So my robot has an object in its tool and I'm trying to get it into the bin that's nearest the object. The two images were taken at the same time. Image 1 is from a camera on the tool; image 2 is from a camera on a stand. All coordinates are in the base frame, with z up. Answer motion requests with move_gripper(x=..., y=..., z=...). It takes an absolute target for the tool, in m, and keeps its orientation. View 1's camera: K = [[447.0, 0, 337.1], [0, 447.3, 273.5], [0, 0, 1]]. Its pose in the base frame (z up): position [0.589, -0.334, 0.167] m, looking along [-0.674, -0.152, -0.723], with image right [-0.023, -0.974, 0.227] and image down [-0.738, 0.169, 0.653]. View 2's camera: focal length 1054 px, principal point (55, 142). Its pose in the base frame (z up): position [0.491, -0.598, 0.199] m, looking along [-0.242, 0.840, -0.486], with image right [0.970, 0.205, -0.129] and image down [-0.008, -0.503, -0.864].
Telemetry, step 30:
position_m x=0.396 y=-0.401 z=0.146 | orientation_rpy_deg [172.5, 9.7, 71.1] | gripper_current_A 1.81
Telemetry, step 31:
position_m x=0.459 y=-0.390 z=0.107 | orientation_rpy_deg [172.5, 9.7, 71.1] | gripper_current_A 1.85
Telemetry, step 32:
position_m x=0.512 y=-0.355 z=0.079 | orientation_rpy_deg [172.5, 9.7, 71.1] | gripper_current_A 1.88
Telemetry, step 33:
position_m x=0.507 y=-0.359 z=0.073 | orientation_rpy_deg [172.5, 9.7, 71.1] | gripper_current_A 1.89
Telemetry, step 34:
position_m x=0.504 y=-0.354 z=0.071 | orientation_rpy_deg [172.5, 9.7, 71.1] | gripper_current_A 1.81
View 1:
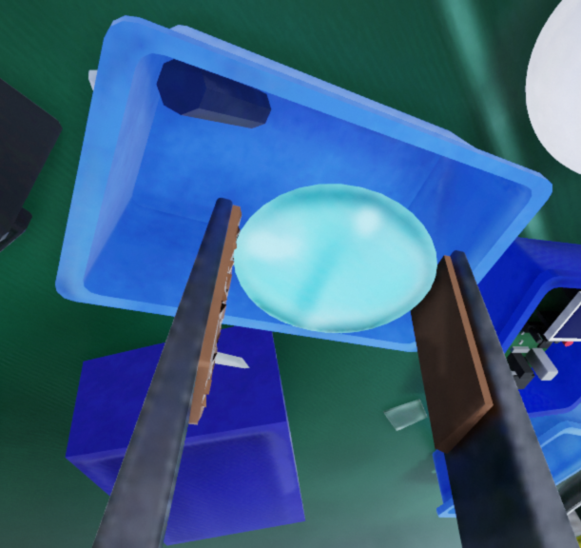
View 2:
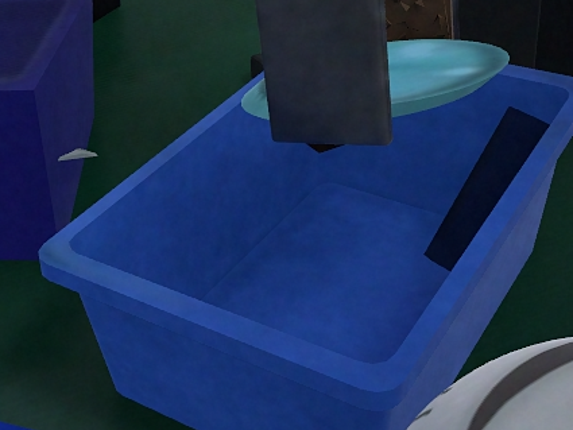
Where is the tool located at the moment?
x=0.504 y=-0.354 z=0.071

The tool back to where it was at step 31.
move_gripper(x=0.459, y=-0.390, z=0.107)

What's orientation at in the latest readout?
[172.5, 9.7, 71.1]
